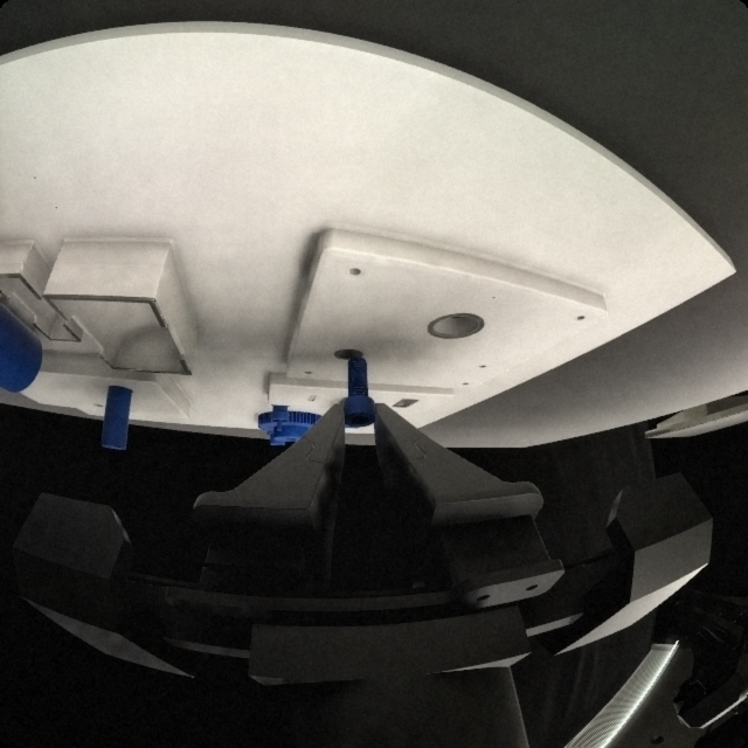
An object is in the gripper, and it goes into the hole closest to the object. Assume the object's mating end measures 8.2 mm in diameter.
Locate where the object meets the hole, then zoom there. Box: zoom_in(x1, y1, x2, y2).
zoom_in(300, 320, 420, 440)
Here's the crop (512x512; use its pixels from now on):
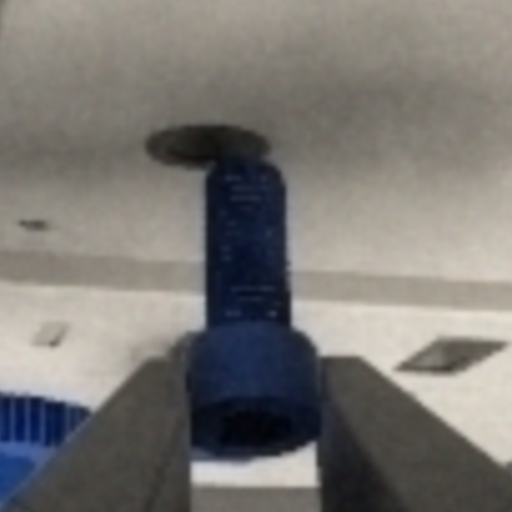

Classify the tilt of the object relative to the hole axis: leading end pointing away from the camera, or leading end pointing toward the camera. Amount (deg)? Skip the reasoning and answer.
away, 16.5°

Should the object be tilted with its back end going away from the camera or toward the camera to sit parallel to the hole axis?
away

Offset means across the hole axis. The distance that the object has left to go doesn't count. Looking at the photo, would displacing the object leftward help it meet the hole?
Yes

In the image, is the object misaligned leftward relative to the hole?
No

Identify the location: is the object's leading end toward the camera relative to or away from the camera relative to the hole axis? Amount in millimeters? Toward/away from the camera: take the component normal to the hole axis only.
away, 0.1 mm
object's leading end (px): (244, 180)
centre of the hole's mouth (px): (207, 148)
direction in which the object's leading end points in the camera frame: [-0.06, -0.82, 0.57]
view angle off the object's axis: 53.4°
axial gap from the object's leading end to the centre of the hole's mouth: 3.5 mm
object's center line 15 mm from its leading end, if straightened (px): (246, 325)
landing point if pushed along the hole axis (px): (243, 148)
